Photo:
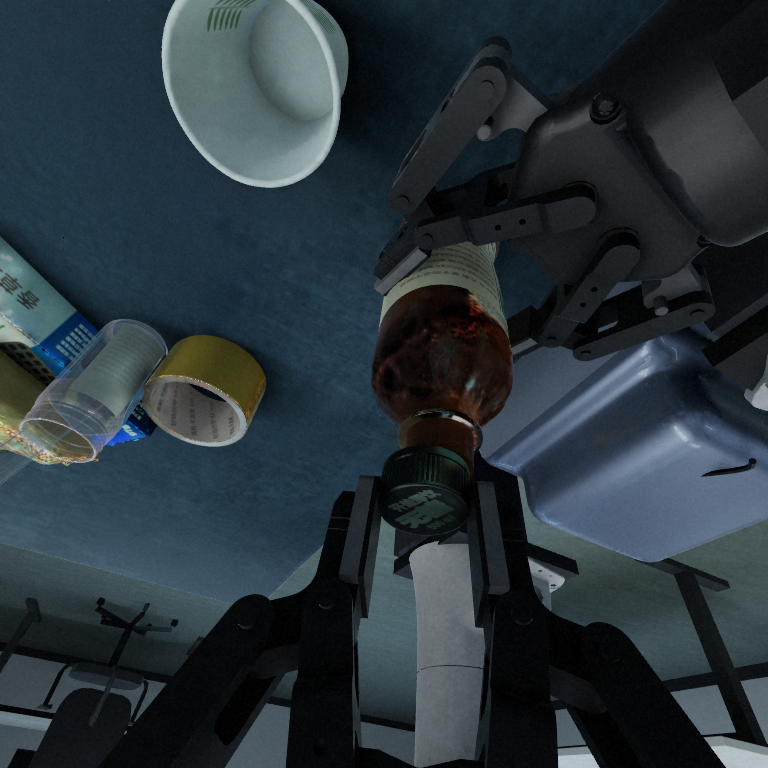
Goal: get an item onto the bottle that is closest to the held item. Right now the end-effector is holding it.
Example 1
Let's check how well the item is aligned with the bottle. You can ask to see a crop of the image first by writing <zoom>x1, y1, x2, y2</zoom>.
<zoom>310, 360, 500, 550</zoom>
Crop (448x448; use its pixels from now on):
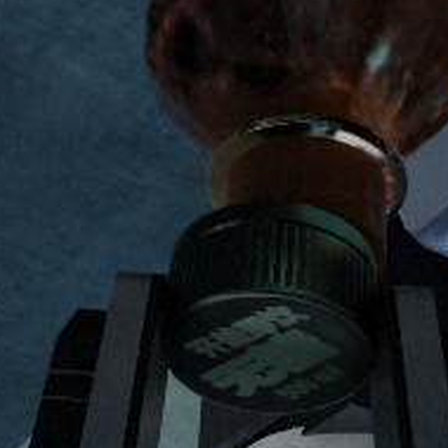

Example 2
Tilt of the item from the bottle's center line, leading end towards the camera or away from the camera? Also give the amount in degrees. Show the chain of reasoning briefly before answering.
Leading end at x=272, y=268
10 mm back along its center line: x=271, y=324
If it were straight, that would be at x=271, y=326
The difference has a component of 2.6 px towards the camera
At about 3.75 px/mm, that's 2.6 / 3.75 = 0.7 mm
Its rear end leans asin(0.7 / 10) = 4° that way, so its leading end points away from the camera
Final answer: 4 degrees away

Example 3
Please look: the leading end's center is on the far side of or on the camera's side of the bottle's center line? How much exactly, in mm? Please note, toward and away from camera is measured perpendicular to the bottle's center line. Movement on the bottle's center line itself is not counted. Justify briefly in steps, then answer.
Leading end at x=272, y=268, bottle at x=303, y=259
Gap along the axis ≈ 3.2 mm
Pushed straight on, it lands at x=272, y=250
Its miss has a component of 7.9 px towards the camera
Scale that way ≈ 3.82 px/mm
Offset = 7.9 / 3.82 = 2.1 mm
Final answer: 2.1 mm to the camera's side
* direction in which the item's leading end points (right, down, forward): [0.09, -0.64, 0.76]
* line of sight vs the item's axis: 52 degrees
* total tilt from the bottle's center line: 4 degrees
